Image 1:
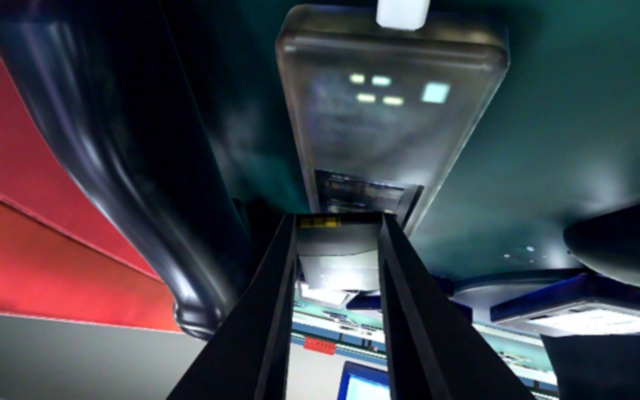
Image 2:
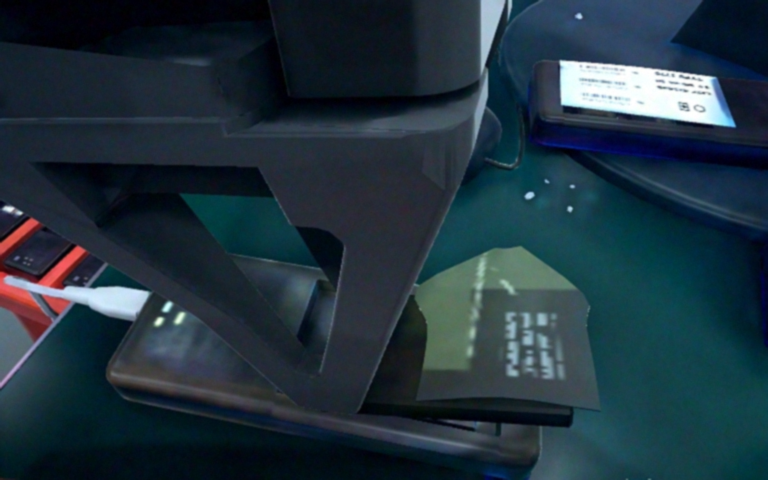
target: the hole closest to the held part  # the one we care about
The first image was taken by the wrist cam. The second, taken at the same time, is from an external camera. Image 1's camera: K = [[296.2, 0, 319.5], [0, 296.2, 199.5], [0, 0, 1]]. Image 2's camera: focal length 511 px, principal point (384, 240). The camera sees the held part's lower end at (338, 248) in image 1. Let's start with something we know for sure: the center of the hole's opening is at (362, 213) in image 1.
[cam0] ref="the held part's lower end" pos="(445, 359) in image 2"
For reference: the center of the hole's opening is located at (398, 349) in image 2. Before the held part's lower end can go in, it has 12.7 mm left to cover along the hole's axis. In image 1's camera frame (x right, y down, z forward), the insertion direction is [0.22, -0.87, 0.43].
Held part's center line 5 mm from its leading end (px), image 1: (339, 258)
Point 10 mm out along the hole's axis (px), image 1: (358, 235)
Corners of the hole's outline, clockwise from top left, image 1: (312, 168), (426, 185), (397, 243), (323, 230)
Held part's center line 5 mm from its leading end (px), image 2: (443, 344)
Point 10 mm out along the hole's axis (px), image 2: (400, 329)
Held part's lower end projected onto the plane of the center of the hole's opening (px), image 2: (440, 383)
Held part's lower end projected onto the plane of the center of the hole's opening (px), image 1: (344, 221)

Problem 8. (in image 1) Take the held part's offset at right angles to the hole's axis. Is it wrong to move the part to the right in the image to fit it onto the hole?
No

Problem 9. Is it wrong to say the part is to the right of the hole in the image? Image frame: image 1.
Yes

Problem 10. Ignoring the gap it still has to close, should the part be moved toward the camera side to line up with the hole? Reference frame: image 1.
Yes

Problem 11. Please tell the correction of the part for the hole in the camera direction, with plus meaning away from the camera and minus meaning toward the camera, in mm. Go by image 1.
-12.4 mm

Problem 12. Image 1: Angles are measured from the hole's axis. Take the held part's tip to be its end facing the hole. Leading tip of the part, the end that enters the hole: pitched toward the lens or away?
Away

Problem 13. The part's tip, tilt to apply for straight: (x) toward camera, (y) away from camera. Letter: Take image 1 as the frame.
x

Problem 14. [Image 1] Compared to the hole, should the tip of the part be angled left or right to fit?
Right.

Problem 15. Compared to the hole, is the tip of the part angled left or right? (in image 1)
Left.

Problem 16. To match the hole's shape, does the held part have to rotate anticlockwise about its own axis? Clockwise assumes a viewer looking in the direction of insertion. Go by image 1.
No

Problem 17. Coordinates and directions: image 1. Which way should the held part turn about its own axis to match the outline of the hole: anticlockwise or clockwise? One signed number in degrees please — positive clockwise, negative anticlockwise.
+2

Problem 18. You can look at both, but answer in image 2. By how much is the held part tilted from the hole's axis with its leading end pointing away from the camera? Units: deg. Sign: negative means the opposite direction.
-12

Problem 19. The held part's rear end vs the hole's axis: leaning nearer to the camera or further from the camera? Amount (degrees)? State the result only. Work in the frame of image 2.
12° further

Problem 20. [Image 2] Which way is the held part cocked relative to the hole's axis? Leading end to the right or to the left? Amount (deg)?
11° right

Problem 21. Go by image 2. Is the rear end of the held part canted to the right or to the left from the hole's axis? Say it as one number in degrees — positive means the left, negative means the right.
+11

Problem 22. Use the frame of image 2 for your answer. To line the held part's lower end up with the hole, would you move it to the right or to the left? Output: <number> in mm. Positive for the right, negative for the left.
-11.8
